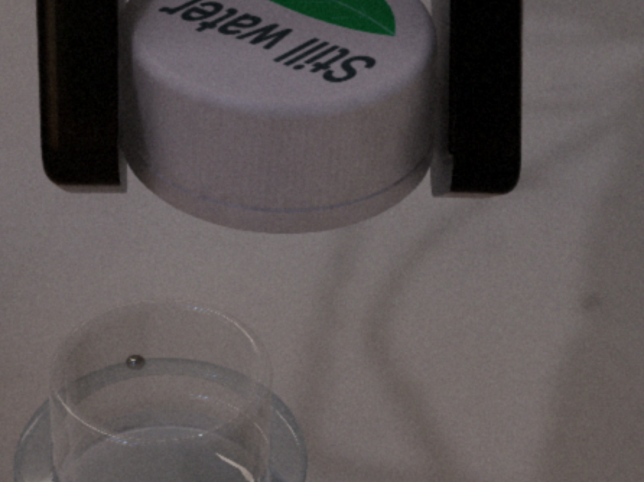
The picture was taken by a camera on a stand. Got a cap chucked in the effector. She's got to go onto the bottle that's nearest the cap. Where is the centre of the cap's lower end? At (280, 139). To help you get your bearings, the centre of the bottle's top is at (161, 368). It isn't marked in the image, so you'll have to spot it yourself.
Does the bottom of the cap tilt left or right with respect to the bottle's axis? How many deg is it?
Right, 1°

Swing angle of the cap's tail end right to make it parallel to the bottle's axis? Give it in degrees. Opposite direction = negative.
1

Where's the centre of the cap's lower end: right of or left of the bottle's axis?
Right

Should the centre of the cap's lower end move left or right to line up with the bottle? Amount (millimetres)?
Left, 13 mm

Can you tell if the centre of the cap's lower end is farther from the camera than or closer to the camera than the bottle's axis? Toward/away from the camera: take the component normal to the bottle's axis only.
Farther

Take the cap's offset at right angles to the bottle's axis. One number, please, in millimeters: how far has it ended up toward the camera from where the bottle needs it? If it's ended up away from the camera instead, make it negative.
-1 mm

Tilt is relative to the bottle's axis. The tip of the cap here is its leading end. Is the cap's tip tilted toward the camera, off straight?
Yes.

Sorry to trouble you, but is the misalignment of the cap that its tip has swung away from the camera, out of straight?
No

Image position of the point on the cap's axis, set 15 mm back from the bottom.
(282, 22)

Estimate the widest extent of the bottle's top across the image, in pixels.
226 px

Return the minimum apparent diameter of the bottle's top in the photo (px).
152 px

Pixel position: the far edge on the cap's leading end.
(277, 53)

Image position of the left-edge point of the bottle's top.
(46, 368)

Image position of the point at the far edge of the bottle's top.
(164, 294)

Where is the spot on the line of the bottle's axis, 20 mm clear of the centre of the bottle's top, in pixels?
(159, 241)

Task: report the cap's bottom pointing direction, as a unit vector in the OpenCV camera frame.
[-0.17, 0.74, 0.65]

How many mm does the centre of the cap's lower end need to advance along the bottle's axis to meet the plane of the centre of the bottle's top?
34 mm

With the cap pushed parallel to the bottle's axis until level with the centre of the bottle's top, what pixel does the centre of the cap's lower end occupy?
(271, 362)
